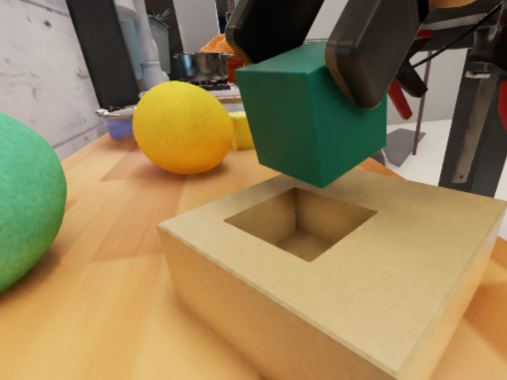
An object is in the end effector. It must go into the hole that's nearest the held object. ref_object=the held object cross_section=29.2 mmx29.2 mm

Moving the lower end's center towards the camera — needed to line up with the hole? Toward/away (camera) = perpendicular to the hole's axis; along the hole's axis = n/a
yes
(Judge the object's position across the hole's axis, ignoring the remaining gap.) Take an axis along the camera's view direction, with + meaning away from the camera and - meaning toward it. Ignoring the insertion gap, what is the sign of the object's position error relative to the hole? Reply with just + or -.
+
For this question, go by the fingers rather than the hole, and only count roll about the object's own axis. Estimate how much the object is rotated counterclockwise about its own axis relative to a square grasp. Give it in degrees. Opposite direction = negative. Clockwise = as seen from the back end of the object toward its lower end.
-6
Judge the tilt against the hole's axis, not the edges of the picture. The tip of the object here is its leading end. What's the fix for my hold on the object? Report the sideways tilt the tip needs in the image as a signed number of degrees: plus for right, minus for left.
-8°
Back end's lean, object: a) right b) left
b
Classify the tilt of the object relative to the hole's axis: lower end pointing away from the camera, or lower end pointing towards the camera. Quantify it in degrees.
away, 10 degrees
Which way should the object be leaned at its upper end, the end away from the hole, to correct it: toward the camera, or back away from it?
Back away from it
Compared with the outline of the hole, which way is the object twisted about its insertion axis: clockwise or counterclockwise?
It's twisted clockwise.
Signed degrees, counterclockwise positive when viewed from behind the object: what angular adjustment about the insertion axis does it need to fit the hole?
+8
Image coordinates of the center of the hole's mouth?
[300, 216]
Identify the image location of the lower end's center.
[320, 155]
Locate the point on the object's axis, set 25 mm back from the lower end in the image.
[309, 71]
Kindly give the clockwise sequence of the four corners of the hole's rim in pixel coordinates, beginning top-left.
[221, 220], [295, 186], [379, 211], [309, 262]
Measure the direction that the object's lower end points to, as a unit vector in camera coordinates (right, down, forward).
[0.19, 0.78, 0.60]
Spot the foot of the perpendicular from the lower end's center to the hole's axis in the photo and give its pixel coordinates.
[300, 176]
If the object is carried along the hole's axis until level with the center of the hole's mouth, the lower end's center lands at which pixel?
[320, 189]
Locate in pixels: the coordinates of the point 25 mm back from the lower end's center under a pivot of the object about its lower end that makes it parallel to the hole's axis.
[322, 68]
